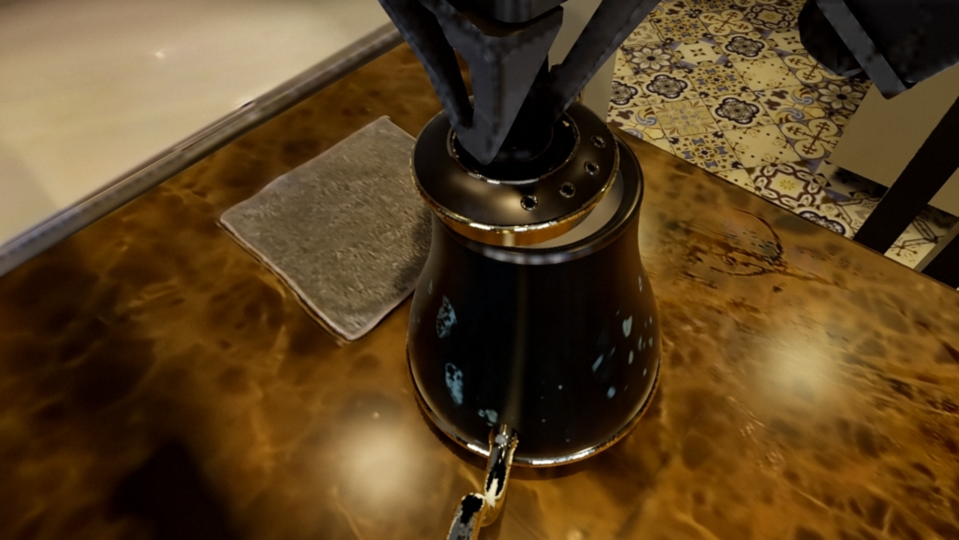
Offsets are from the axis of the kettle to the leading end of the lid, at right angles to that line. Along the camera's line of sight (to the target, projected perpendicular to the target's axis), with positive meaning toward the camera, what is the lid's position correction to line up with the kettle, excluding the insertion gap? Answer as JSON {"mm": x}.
{"mm": -12.0}
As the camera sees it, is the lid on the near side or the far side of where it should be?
the near side
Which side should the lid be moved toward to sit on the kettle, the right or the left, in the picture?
right
